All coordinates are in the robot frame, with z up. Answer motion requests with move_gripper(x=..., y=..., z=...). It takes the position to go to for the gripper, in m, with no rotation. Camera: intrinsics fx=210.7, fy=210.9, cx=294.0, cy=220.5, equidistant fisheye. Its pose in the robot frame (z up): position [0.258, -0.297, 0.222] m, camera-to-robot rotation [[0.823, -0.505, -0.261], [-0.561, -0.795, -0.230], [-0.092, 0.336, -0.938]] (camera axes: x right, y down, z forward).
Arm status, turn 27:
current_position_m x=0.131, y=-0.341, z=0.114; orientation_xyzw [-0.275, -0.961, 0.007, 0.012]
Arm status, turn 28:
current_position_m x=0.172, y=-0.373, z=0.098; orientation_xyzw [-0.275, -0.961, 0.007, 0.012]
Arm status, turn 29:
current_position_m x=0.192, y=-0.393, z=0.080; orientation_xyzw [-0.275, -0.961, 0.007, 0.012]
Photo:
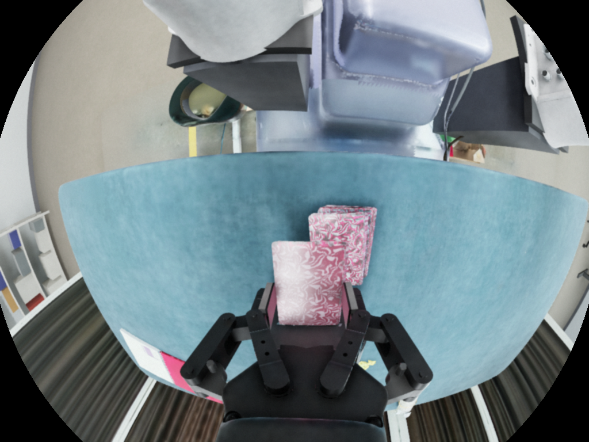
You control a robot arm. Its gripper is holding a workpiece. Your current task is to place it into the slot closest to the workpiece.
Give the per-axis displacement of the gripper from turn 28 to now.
x=0.020, y=-0.020, z=-0.018

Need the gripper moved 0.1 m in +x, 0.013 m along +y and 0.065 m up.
move_gripper(x=0.292, y=-0.380, z=0.145)
